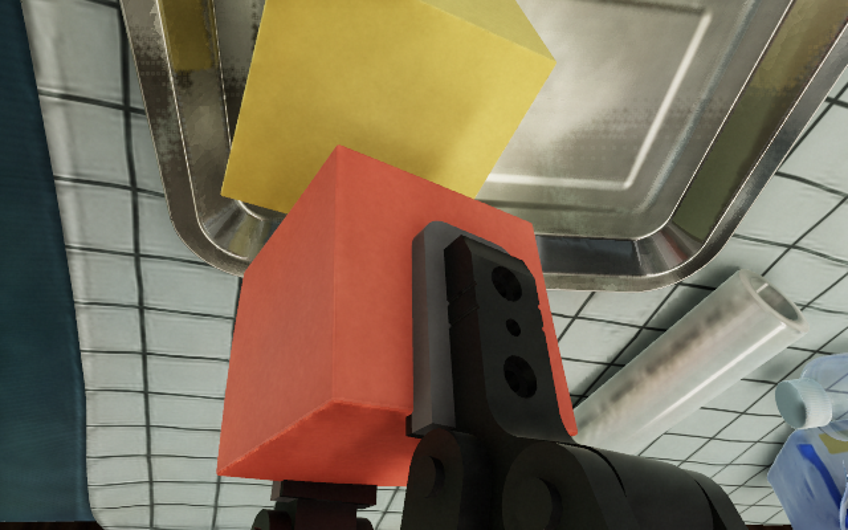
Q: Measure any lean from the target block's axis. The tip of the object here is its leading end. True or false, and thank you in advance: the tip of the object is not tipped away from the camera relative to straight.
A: True
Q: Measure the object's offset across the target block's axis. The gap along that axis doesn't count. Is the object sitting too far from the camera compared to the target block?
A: Yes
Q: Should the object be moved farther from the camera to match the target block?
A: No
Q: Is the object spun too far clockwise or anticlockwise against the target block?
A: clockwise
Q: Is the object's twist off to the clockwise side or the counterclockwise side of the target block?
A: clockwise
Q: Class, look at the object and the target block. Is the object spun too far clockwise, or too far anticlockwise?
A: clockwise
